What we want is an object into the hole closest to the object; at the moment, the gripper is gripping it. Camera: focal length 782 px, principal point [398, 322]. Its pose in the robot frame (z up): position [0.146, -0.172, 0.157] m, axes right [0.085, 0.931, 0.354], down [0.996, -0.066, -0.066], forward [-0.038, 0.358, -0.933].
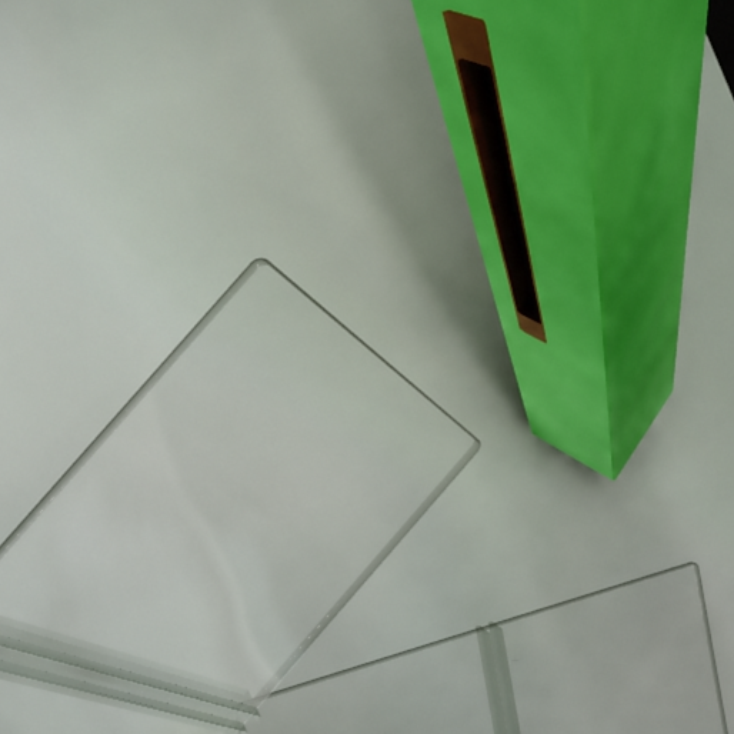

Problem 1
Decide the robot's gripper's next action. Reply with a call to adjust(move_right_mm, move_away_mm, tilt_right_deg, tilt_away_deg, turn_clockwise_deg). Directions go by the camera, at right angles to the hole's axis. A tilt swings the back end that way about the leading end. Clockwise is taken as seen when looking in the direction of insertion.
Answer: adjust(0.3, -4.8, 3, -14, 18)
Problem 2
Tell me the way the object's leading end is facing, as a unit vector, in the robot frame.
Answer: [-0.69, 0.67, 0.25]
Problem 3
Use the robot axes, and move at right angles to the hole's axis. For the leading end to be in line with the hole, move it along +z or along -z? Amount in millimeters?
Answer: +z, 4.7 mm
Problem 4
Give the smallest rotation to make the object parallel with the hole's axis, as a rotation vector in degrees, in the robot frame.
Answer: [-10, -10, -1]
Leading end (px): [389, 363]
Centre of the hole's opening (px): [507, 217]
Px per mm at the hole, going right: 7.4
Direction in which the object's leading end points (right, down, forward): [0.66, -0.75, 0.03]
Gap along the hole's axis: 24.8 mm
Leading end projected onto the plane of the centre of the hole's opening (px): [495, 228]
